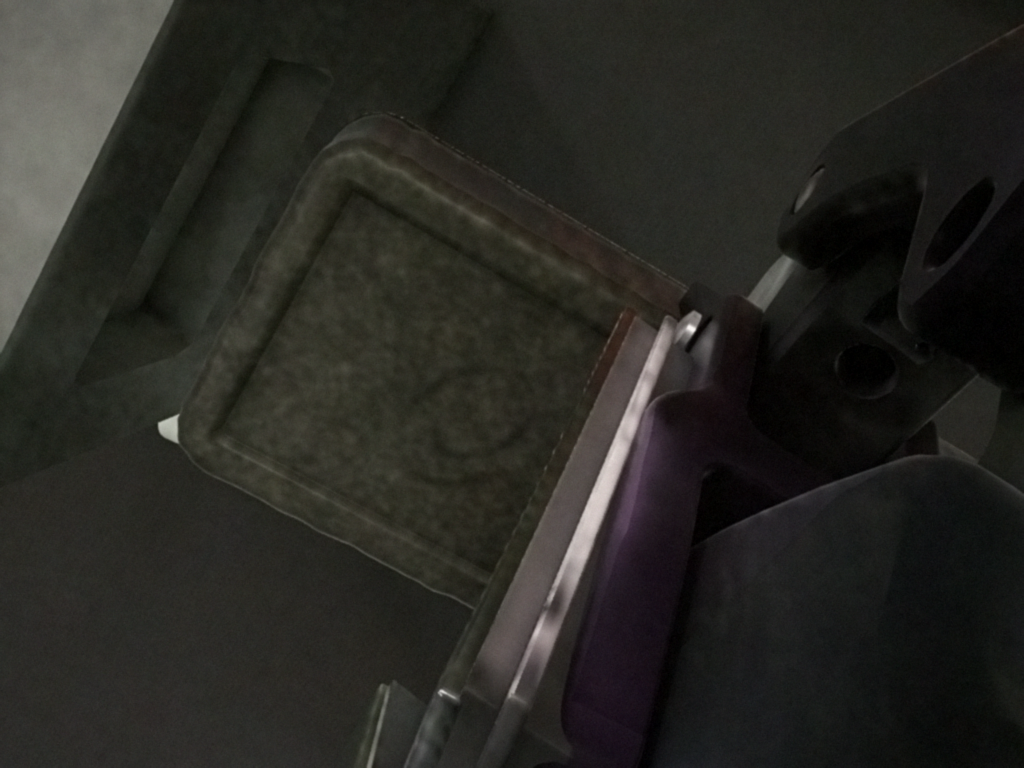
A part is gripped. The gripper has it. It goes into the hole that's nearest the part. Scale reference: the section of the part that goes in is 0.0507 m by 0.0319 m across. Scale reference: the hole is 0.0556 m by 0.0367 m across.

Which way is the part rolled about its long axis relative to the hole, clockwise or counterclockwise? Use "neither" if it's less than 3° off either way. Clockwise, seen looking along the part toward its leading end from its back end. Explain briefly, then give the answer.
Across its leading end, its midline runs from [191, 393] to [337, 121]
Matched to the hole, that would run from [191, 394] to [337, 121]
So it's rolled about 1° counterclockwise
Answer: neither
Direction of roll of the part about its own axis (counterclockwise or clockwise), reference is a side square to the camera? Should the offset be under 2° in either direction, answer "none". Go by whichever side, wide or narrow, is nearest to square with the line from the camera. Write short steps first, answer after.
Across its leading end, its midline runs from [191, 393] to [337, 121]
Square to the camera, that would run from [183, 403] to [339, 122]
So it's rolled about 17° counterclockwise
Answer: counterclockwise
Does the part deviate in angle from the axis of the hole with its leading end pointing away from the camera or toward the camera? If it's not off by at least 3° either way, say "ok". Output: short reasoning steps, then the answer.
If it were straight, the part would be seen about 72° from end-on
It's seen about 87° from end-on
Its back end leans 87 - 72 = 15° away from the camera, so its leading end points toward the camera
Answer: toward
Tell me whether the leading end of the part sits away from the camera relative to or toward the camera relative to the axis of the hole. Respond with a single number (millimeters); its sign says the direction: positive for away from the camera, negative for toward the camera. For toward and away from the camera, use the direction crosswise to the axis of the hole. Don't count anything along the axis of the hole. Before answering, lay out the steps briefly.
Leading end at [261, 262], hole at [212, 221]
Gap along the axis ≈ 15.7 mm
Pushed straight in, it lands at [169, 201]
Its miss has a component of 46.8 px toward the camera
Scale that way ≈ 2.65 px/mm
Offset = 46.8 / 2.65 = 17.7 mm
Answer: -17.7
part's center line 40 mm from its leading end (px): [511, 400]
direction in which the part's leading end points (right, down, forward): [-0.86, -0.48, -0.18]
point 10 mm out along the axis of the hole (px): [265, 257]
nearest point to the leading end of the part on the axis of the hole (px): [295, 277]
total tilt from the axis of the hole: 16°
